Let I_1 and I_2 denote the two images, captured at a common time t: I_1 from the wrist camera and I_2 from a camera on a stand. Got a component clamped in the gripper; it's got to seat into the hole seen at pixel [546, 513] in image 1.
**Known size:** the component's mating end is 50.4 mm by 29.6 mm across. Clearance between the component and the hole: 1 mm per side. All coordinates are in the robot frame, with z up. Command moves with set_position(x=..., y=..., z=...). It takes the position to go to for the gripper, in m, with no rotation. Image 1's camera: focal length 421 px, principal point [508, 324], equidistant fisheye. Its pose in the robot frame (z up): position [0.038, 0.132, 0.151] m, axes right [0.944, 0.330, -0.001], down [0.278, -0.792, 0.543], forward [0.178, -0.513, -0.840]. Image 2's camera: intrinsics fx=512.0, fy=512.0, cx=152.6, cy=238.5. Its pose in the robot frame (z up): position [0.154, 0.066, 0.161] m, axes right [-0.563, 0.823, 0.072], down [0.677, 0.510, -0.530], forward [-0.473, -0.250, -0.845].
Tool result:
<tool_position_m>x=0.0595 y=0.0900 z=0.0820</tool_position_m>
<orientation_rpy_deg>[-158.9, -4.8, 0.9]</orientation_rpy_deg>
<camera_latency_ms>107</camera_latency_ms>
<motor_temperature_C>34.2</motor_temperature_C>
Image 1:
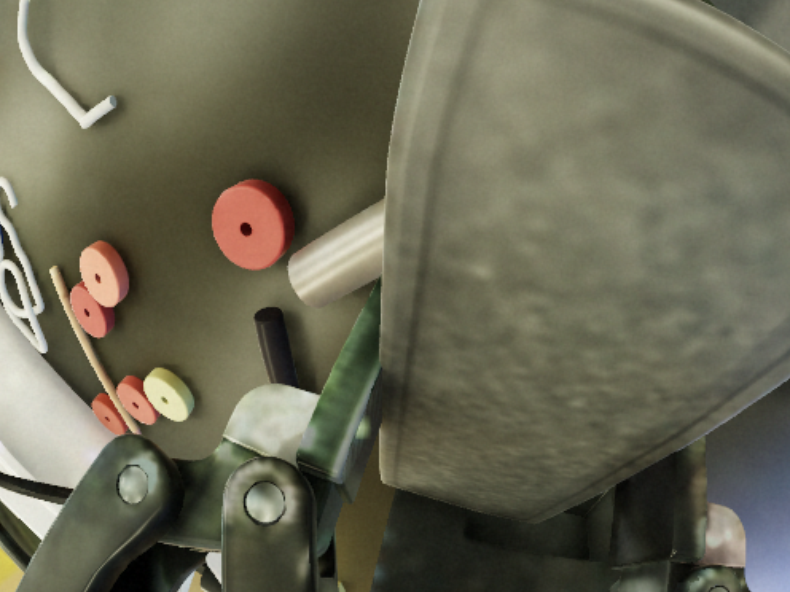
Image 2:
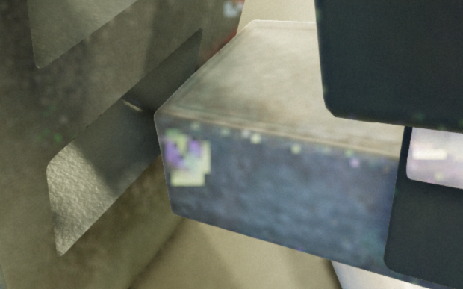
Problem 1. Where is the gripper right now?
x=0.0595 y=0.0900 z=0.0820
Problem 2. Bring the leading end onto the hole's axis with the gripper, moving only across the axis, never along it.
set_position(x=0.0876, y=0.0901, z=0.0916)
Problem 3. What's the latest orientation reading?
[-158.9, -4.8, 0.9]
